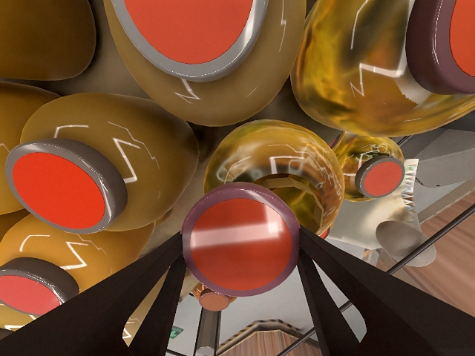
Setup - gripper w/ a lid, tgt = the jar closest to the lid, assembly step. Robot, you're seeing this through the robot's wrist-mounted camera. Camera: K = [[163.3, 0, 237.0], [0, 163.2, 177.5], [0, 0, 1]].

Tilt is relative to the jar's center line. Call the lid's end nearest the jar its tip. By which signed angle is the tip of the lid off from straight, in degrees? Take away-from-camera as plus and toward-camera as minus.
+13°
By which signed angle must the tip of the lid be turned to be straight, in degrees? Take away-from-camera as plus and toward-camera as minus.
-13°
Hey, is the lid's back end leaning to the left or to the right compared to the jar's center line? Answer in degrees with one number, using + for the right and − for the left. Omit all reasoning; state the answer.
3
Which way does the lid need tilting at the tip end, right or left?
Right
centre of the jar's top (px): (281, 222)
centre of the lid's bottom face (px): (240, 233)
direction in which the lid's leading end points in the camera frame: [0.01, -0.18, 0.98]
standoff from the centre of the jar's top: 11.6 mm
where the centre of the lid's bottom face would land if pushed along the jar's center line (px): (240, 222)
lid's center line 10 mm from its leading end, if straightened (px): (240, 245)
